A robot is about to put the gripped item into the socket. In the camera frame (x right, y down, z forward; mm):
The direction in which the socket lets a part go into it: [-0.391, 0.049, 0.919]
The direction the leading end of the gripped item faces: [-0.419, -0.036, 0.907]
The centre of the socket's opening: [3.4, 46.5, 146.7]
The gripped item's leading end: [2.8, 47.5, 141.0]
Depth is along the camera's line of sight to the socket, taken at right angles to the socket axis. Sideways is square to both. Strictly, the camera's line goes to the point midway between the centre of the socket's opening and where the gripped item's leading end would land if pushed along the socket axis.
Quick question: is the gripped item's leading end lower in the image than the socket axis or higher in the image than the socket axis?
lower

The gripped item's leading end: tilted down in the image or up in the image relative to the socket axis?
up

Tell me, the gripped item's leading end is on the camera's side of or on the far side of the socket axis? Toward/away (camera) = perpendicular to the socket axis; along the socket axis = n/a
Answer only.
camera's side

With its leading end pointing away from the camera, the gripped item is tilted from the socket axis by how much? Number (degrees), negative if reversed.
-4
